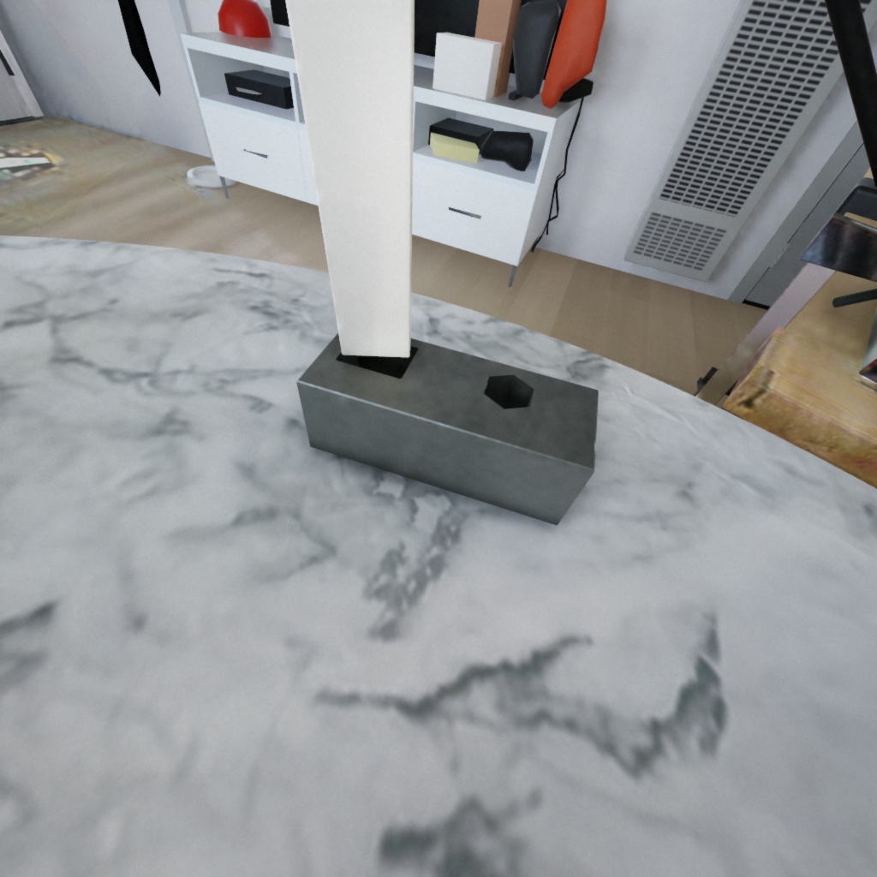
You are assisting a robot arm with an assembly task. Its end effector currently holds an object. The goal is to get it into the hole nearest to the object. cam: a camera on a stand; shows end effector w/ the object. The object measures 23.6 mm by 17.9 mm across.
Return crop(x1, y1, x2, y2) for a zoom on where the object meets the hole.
crop(210, 0, 660, 450)
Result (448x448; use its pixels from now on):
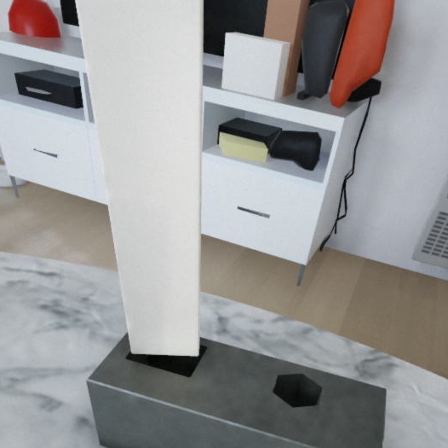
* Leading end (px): (167,339)
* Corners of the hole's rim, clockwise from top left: (147,330), (208,347), (190,377), (124,358)
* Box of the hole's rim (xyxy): [124, 330, 208, 377]
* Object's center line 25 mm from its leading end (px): (162,274)
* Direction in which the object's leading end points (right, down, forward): [-0.06, 0.63, 0.78]
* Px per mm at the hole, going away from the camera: 1.7
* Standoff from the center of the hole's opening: 2.5 mm
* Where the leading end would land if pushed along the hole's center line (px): (167,345)

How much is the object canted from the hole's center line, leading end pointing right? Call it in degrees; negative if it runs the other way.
3

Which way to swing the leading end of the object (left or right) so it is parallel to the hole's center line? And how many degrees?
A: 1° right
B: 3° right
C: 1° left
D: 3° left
D

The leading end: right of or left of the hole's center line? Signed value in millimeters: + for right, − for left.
-0.1

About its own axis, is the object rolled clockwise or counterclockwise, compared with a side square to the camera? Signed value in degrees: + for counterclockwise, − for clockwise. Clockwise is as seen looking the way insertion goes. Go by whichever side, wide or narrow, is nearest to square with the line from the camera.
-6

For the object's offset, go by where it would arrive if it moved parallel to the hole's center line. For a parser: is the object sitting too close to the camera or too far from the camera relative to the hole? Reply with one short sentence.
It is too far from the camera.

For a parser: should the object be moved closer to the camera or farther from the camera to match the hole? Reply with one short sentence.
It should be moved closer to the camera.

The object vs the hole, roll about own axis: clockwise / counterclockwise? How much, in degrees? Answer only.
19° counterclockwise
